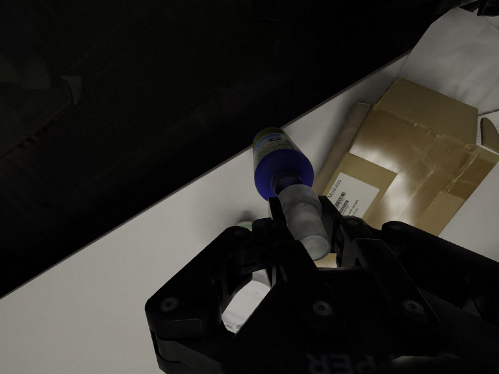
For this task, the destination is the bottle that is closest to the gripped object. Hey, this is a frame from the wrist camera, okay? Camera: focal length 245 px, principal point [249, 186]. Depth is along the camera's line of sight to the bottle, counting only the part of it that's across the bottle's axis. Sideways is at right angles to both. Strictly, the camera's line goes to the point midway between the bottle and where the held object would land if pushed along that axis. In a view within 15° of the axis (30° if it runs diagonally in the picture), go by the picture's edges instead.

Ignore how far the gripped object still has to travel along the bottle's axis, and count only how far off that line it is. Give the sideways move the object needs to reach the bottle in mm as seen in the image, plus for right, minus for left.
-1.6 mm
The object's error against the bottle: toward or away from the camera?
Away
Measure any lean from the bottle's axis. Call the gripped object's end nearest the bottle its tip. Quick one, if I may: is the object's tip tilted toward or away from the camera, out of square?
Toward
